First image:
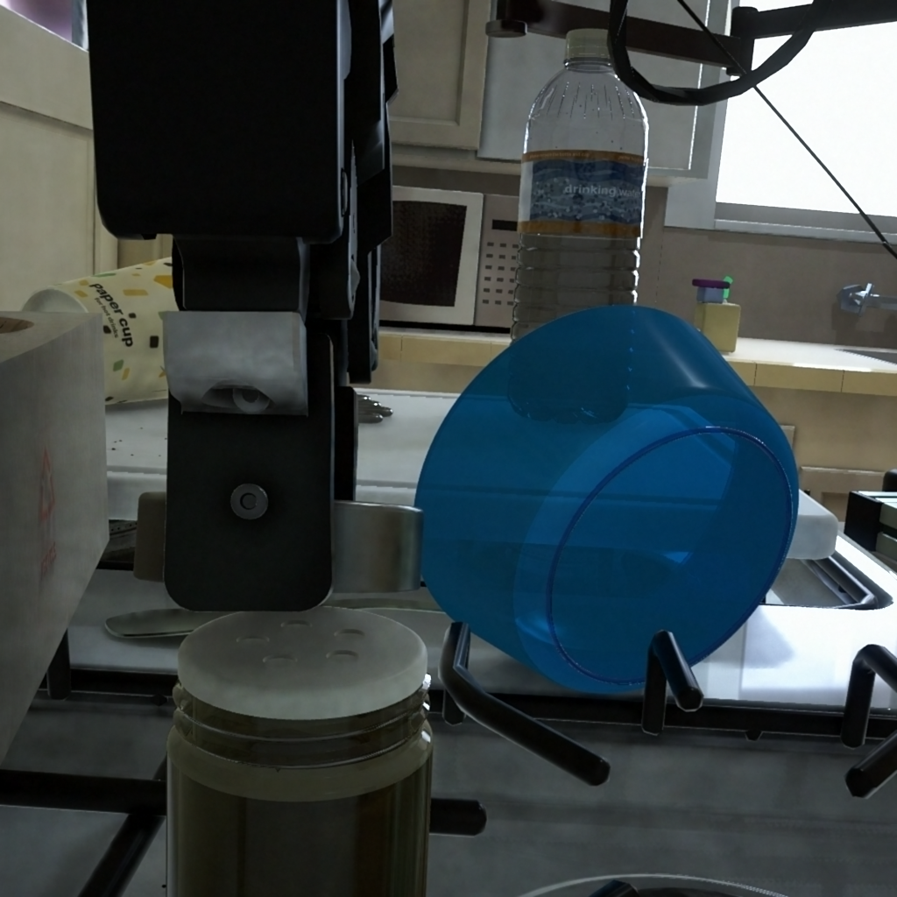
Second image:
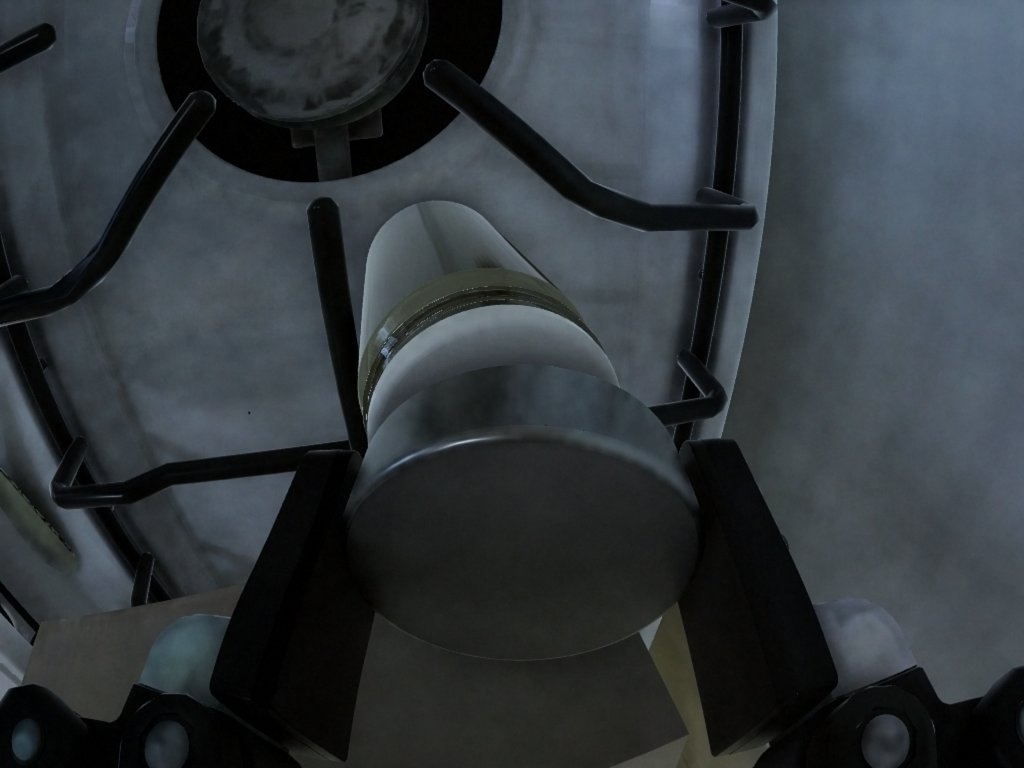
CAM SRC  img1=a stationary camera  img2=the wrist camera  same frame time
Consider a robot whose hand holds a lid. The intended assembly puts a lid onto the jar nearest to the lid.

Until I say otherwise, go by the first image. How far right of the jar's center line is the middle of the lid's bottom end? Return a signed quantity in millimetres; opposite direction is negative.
-4.2
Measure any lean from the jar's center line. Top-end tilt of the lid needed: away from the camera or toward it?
The top end needs tilting 15° toward the camera.
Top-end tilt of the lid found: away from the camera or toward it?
The top end is tilted 15° away from the camera.
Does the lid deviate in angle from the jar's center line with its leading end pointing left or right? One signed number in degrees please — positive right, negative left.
-2
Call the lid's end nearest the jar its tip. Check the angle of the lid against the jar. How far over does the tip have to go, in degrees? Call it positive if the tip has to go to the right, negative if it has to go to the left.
+2°
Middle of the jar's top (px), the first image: (304, 642)
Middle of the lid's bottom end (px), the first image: (279, 583)
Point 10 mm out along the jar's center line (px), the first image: (306, 582)
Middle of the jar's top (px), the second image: (502, 440)
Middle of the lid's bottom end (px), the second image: (521, 504)
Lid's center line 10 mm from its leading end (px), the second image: (522, 561)
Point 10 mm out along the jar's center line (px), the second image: (520, 484)
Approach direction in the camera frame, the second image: [-0.25, -0.49, 0.83]
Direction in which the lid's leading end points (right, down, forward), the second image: [0.01, -0.51, 0.86]
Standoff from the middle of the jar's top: 9.7 mm
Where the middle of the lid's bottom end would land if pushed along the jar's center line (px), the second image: (505, 461)
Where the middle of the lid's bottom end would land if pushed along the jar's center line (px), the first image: (278, 641)
